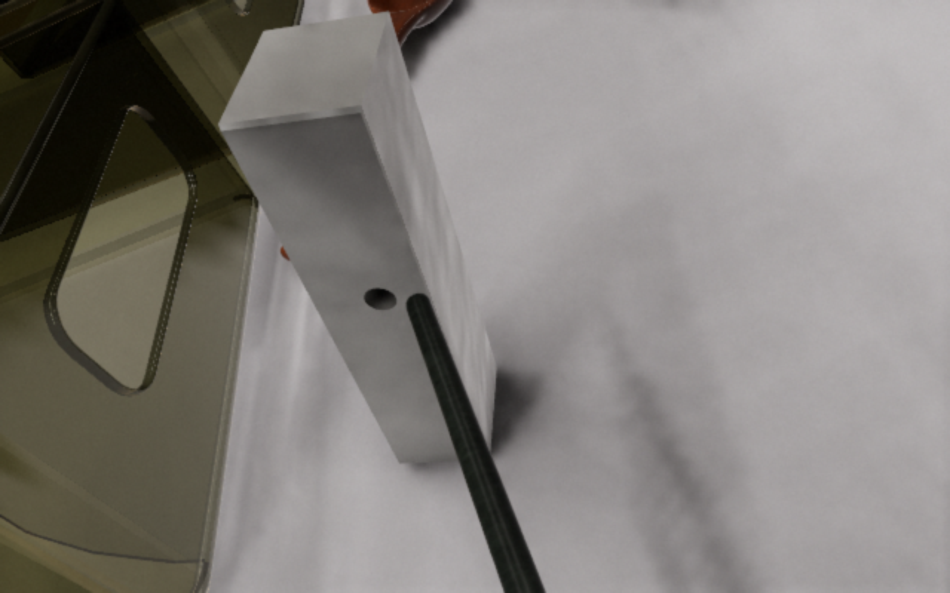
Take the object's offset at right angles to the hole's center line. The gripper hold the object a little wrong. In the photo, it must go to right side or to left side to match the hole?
Left side
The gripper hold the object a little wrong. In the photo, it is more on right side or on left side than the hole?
Right side
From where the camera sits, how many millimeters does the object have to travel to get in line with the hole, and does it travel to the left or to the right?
5.5 mm, to the left
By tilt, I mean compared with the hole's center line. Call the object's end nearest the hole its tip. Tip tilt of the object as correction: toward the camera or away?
As correction, the tip should be tilted 8° toward the camera.
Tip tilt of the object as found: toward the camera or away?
As found, the tip is tilted 8° away from the camera.
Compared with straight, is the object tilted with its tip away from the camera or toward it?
It's tilted with its tip away from the camera.
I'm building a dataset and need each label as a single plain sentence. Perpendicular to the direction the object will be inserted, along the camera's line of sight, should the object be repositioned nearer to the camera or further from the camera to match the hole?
It should be repositioned further from the camera.
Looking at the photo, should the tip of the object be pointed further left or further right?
It should be pointed further right.
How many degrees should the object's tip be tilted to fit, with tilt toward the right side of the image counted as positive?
21°
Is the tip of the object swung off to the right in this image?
No.
